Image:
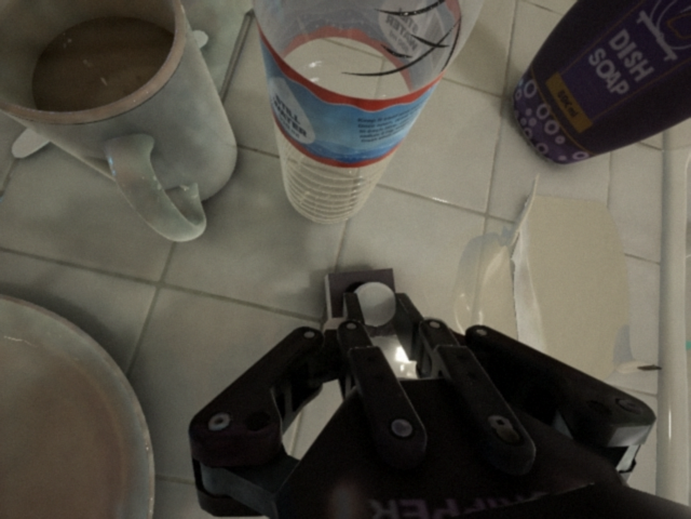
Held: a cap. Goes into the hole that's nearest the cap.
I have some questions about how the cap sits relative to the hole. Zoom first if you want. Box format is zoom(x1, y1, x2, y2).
zoom(310, 250, 420, 360)
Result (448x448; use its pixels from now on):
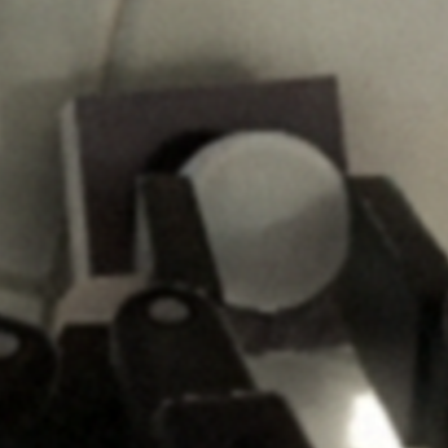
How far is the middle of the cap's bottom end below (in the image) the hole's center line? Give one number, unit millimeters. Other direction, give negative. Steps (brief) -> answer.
Leading end at x=250, y=218, hole at x=215, y=214
Gap along the axis ≈ 2.5 mm
Pushed straight in, it lands at x=246, y=218
Its miss has a component of 4.6 px down in the image
Scale that way ≈ 6.58 px/mm
Offset = 4.6 / 6.58 = 0.7 mm
=> 0.7
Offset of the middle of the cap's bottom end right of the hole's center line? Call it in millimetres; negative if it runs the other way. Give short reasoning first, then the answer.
Leading end at x=250, y=218, hole at x=215, y=214
Gap along the axis ≈ 2.5 mm
Pushed straight in, it lands at x=246, y=218
Its miss has a component of 31.7 px right
Scale that way ≈ 6.37 px/mm
Offset = 31.7 / 6.37 = 5.0 mm
=> 5.0
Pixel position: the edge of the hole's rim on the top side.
x=214, y=126
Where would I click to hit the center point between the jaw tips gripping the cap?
x=256, y=238
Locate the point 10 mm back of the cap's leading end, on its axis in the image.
x=264, y=219
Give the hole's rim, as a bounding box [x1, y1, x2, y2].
[128, 126, 300, 304]
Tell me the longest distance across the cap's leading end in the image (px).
173
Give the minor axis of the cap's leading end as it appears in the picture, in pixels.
166
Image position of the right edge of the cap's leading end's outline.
x=333, y=218
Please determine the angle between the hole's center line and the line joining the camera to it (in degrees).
12
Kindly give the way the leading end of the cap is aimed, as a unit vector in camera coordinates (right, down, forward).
[-0.11, 0.14, 0.98]
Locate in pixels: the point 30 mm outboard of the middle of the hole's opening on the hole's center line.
x=262, y=214
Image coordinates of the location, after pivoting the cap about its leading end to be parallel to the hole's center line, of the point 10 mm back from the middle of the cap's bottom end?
x=266, y=219
